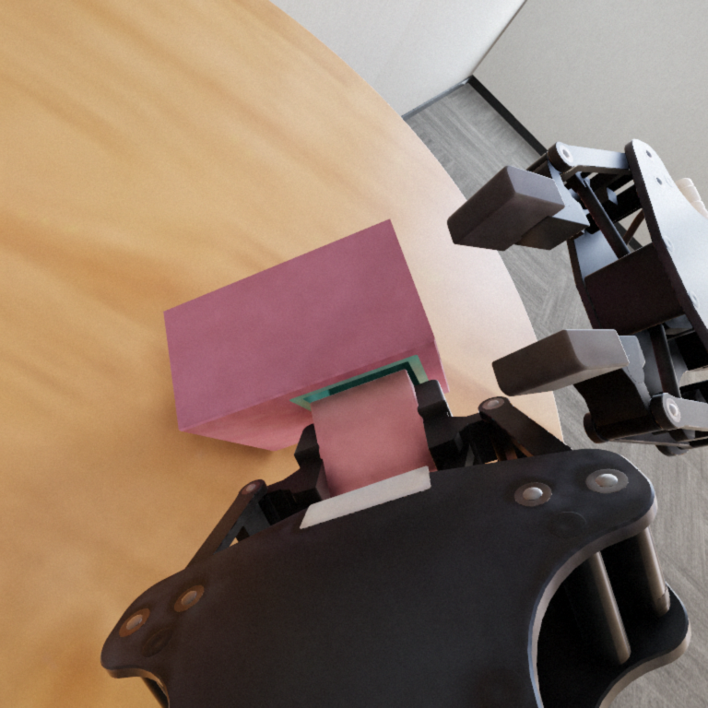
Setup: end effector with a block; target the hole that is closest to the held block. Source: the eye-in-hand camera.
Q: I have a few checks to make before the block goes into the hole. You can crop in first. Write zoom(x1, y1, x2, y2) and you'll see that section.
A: zoom(270, 310, 480, 520)
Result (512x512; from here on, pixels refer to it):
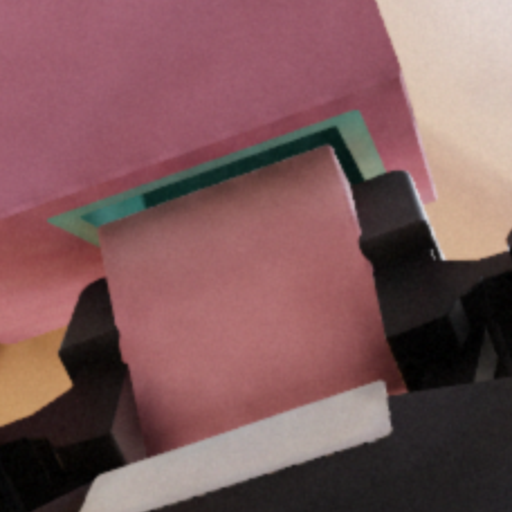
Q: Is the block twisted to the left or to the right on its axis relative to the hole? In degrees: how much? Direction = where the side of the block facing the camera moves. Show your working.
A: Across its leading end, its midline runs from [137, 265] to [352, 190]
Matched to the hole, that would run from [138, 265] to [352, 190]
So it's rolled about 0°
Answer: 0°
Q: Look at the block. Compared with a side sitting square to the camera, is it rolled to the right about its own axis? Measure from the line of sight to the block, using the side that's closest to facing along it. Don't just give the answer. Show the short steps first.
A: Across its leading end, its midline runs from [137, 265] to [352, 190]
Square to the camera, that would run from [132, 259] to [354, 198]
So it's rolled about 9° to the left
Answer: No
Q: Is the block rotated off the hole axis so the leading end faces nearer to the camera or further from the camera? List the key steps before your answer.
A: If it were straight, the block would be seen about 76° from end-on
It's seen about 65° from end-on
Its rear end leans 76 - 65 = 11° nearer to the camera, so its leading end points further from the camera
Answer: Further
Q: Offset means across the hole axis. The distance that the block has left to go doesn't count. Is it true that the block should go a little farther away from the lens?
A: No
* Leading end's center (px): [243, 228]
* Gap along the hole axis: 3.0 mm
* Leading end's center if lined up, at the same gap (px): [243, 223]
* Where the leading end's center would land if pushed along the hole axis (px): [237, 207]
